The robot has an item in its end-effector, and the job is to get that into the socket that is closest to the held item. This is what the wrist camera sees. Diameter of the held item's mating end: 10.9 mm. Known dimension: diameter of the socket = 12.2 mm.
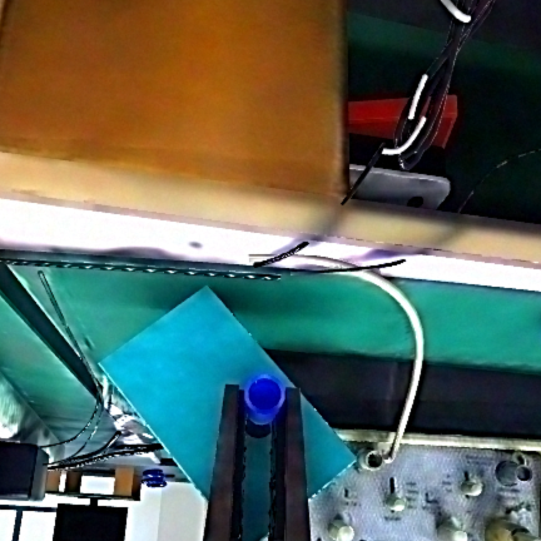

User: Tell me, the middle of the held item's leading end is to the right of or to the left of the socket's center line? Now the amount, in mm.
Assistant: 0.0 mm
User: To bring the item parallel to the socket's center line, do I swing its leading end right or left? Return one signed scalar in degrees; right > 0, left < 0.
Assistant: -1
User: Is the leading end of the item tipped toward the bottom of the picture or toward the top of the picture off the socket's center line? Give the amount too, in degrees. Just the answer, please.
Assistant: 4 deg up
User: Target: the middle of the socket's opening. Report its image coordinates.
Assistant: (258,422)
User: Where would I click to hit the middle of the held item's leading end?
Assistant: (261,412)
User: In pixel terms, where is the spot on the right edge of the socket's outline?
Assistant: (274,422)
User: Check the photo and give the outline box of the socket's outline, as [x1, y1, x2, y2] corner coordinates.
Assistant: [242, 406, 274, 438]
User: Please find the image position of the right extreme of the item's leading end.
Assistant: (274,412)
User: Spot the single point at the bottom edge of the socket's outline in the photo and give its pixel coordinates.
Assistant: (258,438)
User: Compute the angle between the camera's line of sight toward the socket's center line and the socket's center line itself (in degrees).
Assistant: 13
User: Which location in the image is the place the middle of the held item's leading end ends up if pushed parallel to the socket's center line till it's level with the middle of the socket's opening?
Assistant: (258,422)
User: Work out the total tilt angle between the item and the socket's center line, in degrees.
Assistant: 4
